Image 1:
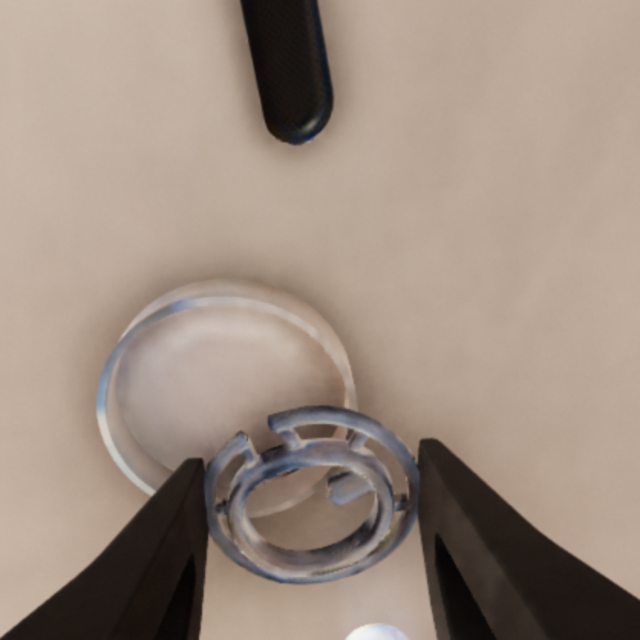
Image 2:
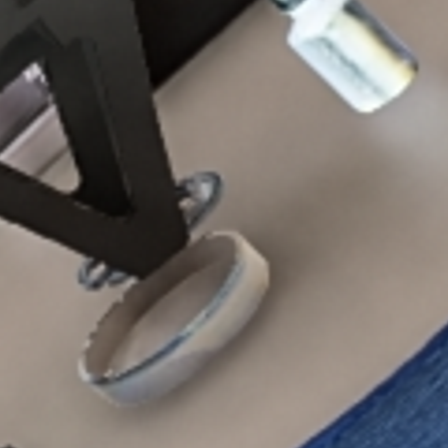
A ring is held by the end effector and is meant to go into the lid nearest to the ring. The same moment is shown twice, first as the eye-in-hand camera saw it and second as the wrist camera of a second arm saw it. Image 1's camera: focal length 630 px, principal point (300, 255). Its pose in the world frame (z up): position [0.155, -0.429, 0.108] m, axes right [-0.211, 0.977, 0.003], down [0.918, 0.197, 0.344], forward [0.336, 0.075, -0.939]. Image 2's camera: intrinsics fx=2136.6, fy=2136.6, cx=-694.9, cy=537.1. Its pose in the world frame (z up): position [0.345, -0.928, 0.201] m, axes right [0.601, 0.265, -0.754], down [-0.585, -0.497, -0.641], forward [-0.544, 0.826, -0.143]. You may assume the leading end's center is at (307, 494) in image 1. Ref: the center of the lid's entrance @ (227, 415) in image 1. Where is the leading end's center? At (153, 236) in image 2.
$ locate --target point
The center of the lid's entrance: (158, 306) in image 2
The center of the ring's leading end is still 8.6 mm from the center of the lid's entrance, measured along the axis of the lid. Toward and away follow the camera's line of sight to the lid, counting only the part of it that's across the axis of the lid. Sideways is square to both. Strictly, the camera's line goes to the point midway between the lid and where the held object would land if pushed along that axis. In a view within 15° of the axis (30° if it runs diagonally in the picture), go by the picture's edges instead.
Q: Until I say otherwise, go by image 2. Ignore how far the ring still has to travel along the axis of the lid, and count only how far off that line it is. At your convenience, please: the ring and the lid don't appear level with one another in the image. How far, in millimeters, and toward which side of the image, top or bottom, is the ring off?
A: Toward the top, 11 mm
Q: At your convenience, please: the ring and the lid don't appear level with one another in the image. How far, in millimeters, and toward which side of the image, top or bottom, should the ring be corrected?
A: Toward the bottom, 11 mm
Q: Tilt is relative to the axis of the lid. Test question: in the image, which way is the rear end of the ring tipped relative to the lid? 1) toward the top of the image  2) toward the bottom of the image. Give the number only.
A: 1
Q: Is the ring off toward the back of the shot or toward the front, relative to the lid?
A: Toward the back
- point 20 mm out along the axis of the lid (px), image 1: (213, 492)
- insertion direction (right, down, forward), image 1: [0.00, -0.34, 0.94]
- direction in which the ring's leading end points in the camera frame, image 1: [-0.01, -0.41, 0.91]
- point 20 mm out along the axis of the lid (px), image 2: (99, 250)
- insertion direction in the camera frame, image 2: [0.75, 0.64, 0.14]
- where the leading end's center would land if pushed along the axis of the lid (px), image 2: (178, 260)
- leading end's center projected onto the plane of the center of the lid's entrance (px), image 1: (306, 462)
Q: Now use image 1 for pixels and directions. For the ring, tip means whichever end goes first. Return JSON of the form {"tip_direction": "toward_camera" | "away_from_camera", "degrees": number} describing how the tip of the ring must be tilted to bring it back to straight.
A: {"tip_direction": "away_from_camera", "degrees": 4}
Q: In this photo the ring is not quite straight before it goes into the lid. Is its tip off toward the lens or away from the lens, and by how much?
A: Toward the lens, 4°
